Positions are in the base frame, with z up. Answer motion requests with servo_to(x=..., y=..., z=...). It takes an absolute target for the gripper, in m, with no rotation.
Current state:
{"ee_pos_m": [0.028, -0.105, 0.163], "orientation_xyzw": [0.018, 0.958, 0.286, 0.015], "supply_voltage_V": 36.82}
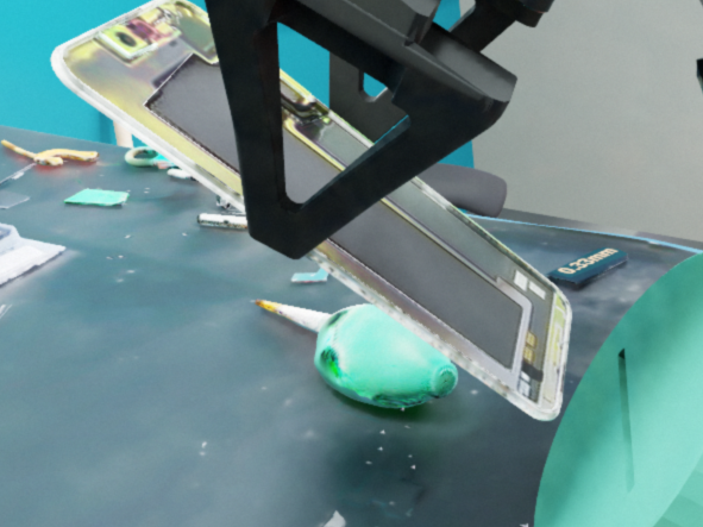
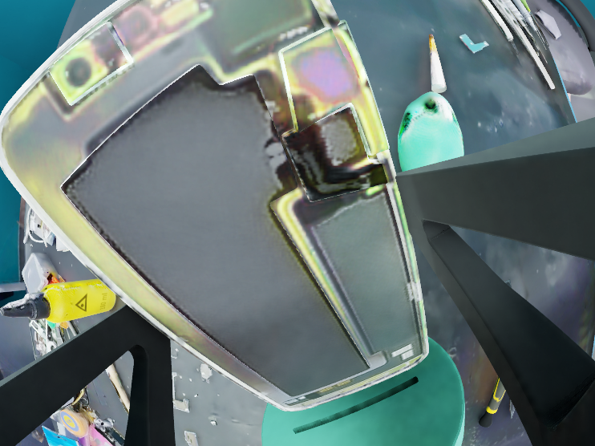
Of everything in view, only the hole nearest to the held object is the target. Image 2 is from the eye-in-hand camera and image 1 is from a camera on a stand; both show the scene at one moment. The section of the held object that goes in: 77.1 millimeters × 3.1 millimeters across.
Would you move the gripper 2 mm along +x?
servo_to(x=0.030, y=-0.105, z=0.163)
